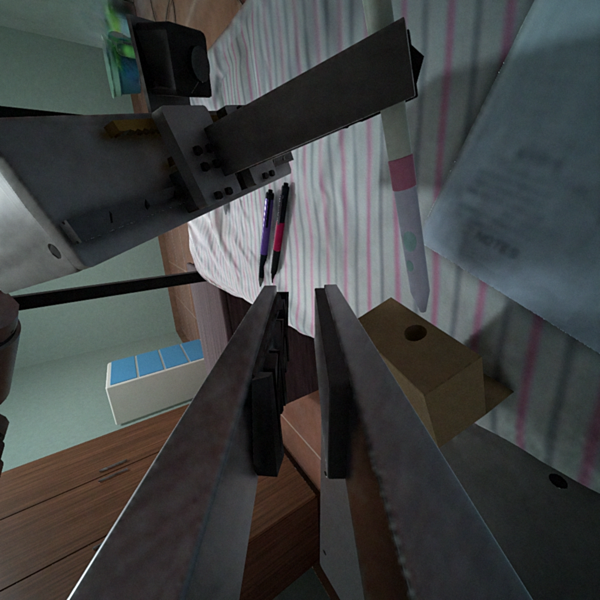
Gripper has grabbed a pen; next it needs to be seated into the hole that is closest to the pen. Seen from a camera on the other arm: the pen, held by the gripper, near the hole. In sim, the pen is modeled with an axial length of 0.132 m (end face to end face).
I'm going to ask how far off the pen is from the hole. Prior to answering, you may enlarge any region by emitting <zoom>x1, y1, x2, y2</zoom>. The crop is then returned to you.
<zoom>360, 240, 480, 360</zoom>
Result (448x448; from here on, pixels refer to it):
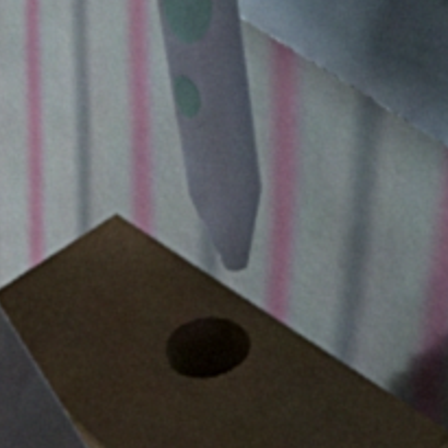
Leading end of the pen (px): (236, 265)
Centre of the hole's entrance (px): (206, 347)
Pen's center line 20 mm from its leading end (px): (217, 137)
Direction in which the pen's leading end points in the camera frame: [0.32, 0.84, 0.44]
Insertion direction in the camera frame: [0.40, 0.74, 0.54]
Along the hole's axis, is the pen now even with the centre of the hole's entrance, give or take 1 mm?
No
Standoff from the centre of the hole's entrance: 7.5 mm
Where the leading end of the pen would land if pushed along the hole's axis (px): (244, 303)
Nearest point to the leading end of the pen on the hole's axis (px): (196, 309)
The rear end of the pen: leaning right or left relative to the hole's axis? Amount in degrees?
3 degrees right
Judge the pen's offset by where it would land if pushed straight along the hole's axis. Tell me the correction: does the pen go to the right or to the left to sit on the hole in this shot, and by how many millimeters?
To the left, 6.2 millimeters
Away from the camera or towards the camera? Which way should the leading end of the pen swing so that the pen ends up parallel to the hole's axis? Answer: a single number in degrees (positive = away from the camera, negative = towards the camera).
+9
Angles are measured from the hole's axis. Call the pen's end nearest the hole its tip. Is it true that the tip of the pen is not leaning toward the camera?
No
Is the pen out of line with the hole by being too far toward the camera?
No
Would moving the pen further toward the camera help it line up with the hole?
Yes
